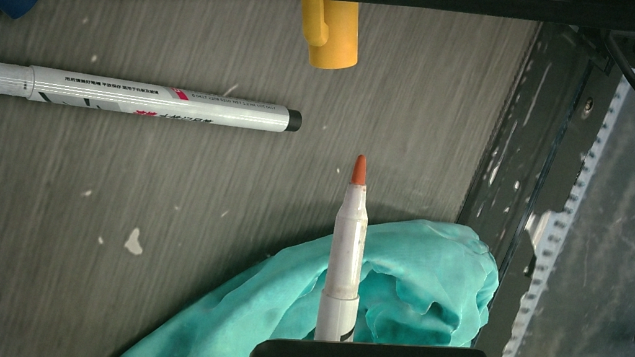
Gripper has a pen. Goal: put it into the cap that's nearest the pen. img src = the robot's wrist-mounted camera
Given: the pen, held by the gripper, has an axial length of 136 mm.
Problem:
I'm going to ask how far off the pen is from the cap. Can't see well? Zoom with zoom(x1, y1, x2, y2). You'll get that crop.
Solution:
zoom(230, 10, 530, 310)
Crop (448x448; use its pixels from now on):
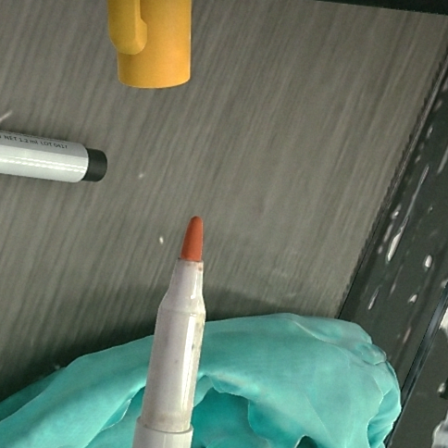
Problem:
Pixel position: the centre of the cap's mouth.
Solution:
(154, 79)
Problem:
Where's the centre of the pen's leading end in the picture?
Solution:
(196, 216)
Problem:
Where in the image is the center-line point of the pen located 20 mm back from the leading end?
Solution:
(178, 331)
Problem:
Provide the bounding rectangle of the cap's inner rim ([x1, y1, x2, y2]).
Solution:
[123, 71, 184, 87]
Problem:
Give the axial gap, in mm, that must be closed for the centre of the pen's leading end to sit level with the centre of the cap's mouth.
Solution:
25 mm
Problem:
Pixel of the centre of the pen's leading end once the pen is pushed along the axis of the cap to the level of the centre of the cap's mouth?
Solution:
(197, 70)
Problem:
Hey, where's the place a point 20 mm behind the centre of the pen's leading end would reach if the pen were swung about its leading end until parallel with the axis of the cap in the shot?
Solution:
(196, 320)
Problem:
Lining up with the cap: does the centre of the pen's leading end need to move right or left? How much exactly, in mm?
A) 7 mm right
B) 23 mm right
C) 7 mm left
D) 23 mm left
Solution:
C
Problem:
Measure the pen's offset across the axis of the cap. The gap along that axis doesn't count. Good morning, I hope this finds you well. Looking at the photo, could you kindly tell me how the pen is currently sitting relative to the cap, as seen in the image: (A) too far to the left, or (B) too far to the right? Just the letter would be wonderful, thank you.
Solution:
B
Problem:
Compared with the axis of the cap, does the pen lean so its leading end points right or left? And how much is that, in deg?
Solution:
9° right
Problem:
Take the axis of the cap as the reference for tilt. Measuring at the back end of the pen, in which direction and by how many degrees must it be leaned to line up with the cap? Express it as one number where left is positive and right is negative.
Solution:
-9°
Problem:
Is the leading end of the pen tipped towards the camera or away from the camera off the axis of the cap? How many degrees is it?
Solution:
18° away
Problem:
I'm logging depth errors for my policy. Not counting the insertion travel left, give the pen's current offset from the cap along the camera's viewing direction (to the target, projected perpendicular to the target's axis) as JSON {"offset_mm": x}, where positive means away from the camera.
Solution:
{"offset_mm": 5}
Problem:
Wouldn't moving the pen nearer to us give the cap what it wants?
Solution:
Yes
